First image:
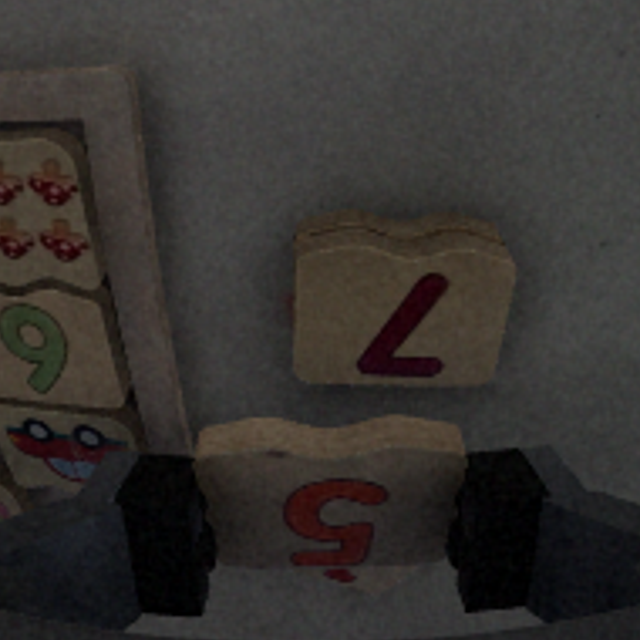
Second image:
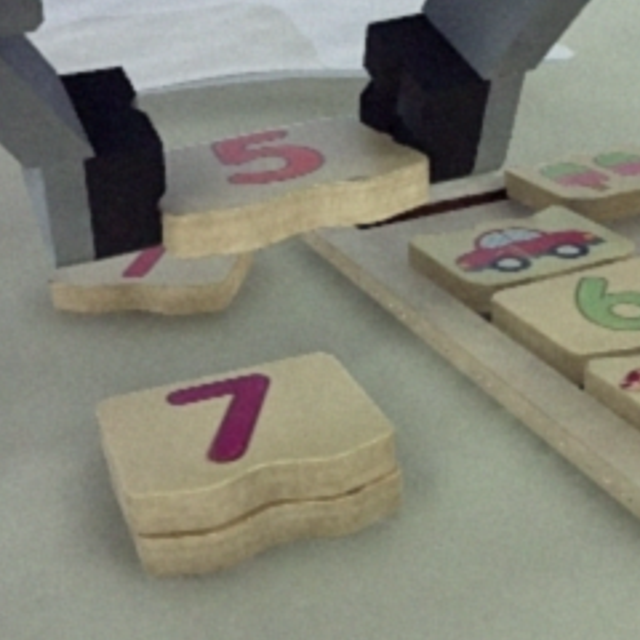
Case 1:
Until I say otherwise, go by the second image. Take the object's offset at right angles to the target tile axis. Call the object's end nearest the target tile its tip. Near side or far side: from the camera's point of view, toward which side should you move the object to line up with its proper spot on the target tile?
Near side

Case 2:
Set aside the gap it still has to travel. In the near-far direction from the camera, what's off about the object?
It's too far from the camera.

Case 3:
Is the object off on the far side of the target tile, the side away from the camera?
Yes

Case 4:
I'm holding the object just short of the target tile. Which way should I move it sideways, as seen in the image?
Left.

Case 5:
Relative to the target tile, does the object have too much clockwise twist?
No.

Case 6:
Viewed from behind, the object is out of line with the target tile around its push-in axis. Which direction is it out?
Counterclockwise
